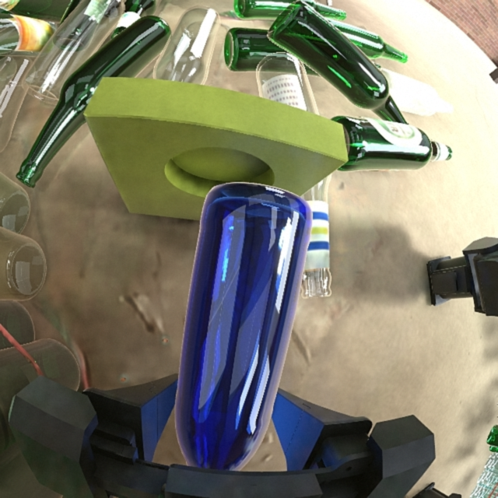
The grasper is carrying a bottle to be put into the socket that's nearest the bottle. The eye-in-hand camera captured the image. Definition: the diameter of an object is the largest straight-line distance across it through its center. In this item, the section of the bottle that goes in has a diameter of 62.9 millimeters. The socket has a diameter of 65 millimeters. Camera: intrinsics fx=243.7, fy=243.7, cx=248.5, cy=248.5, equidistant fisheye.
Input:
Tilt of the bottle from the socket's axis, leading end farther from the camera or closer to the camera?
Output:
Closer

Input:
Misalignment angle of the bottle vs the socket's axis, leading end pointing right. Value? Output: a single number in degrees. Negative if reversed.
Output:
7
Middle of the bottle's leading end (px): (261, 196)
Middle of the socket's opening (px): (219, 178)
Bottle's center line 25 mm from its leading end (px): (253, 238)
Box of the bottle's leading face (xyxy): [213, 180, 309, 208]
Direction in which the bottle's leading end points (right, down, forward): [0.18, -0.98, 0.02]
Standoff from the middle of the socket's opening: 9.7 mm
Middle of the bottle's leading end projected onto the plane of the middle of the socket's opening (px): (261, 181)
